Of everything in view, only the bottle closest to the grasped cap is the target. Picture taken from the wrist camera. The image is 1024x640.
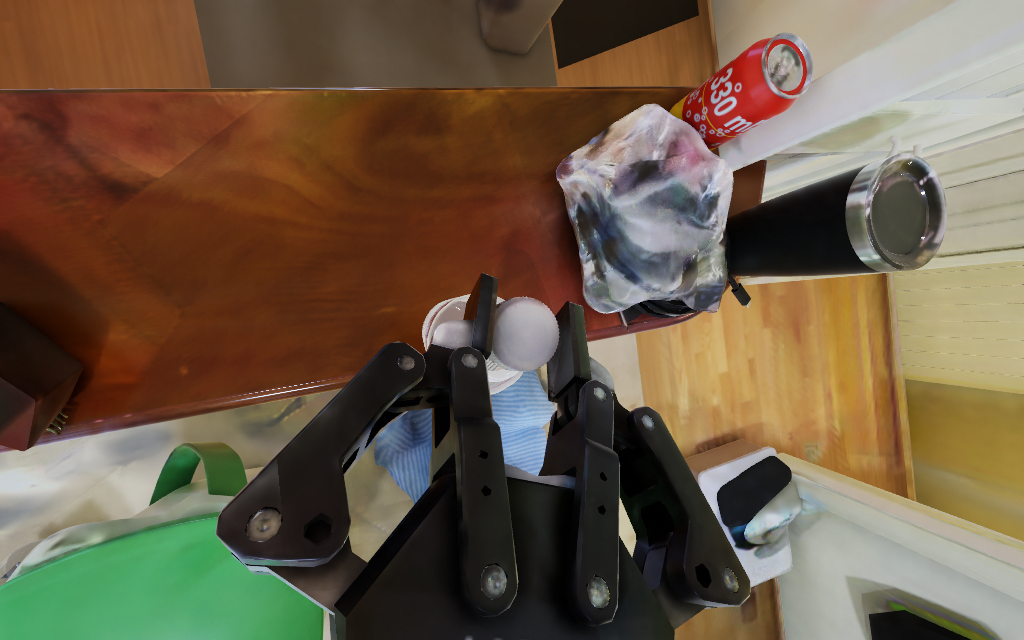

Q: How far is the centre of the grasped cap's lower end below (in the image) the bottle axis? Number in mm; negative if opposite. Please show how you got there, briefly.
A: Leading end at [514, 335], bottle at [501, 354]
Gap along the axis ≈ 22.1 mm
Pushed straight on, it lands at [501, 332]
Its miss has a component of 21.9 px up in the image
Scale that way ≈ 2.07 px/mm
Offset = 21.9 / 2.07 = 10.6 mm
Answer: -10.6
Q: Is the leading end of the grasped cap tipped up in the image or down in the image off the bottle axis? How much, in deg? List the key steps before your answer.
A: Leading end at [514, 335]
10 mm back along its center line: [521, 334]
If it were straight, that would be at [520, 336]
The difference has a component of 2.5 px up in the image
At about 2.49 px/mm, that's 2.5 / 2.49 = 1.0 mm
Its back end leans asin(1.0 / 10) = 6° that way, so its leading end points down in the image
Answer: down, 6 deg
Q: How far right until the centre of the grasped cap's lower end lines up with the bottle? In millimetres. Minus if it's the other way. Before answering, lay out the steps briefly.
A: Leading end at [514, 335], bottle at [501, 354]
Gap along the axis ≈ 22.1 mm
Pushed straight on, it lands at [501, 332]
Its miss has a component of 0.9 px right
Scale that way ≈ 2.02 px/mm
Offset = 0.9 / 2.02 = 0.4 mm
Answer: -0.4
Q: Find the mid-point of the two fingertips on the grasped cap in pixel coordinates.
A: [523, 302]
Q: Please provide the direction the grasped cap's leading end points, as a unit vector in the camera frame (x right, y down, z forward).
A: [-0.29, 0.08, 0.95]
